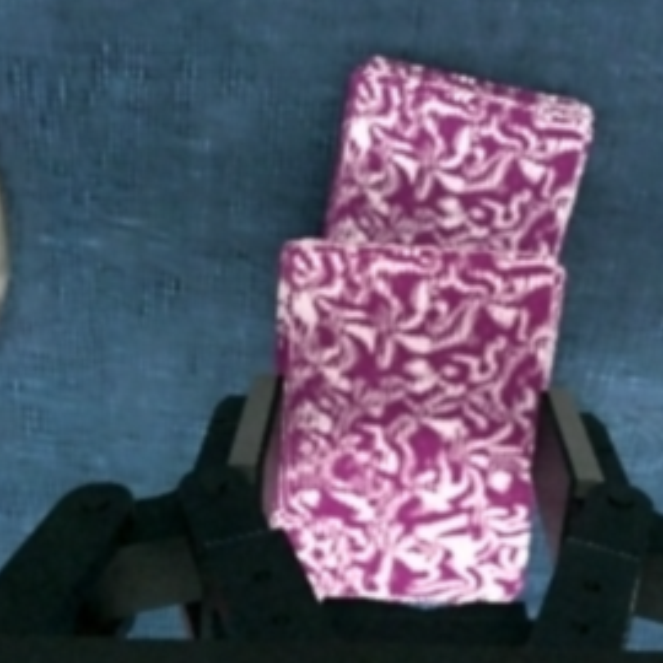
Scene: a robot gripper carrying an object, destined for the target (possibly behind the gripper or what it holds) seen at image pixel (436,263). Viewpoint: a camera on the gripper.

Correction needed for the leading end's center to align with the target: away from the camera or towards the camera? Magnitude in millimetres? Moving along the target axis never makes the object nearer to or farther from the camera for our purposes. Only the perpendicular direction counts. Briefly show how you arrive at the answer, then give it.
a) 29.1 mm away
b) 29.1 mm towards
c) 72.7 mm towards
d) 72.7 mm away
Leading end at (408, 424), target at (436, 263)
Gap along the axis ≈ 28.6 mm
Pushed straight on, it lands at (416, 365)
Its miss has a component of 103.6 px away from the camera
Scale that way ≈ 3.56 px/mm
Offset = 103.6 / 3.56 = 29.1 mm
So: b
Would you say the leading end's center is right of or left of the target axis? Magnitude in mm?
Left, 1.5 mm
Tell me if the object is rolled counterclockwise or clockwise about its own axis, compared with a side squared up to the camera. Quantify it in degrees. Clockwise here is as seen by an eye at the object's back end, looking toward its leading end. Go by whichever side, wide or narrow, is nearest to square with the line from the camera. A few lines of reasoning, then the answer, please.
Across its leading end, its midline runs from (278, 418) to (534, 429)
Square to the camera, that would run from (278, 435) to (535, 412)
So it's rolled about 8° clockwise
So: Clockwise, 8 degrees
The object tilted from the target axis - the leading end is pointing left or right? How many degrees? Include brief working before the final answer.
Leading end at (408, 424)
10 mm back along its center line: (410, 447)
If it were straight, that would be at (404, 448)
The difference has a component of 5.0 px right
At about 4.54 px/mm, that's 5.0 / 4.54 = 1.1 mm
Its back end leans asin(1.1 / 10) = 6° that way, so its leading end points left
So: Left, 6 degrees
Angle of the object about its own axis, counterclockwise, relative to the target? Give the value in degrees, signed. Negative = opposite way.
7
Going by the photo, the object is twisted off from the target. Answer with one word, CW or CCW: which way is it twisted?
CCW
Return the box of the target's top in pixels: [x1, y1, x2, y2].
[294, 68, 594, 435]
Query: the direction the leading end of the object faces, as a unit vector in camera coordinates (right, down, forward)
[-0.08, -0.29, 0.95]
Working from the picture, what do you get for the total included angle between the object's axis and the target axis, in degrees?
7 degrees
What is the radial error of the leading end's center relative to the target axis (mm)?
29.1 mm
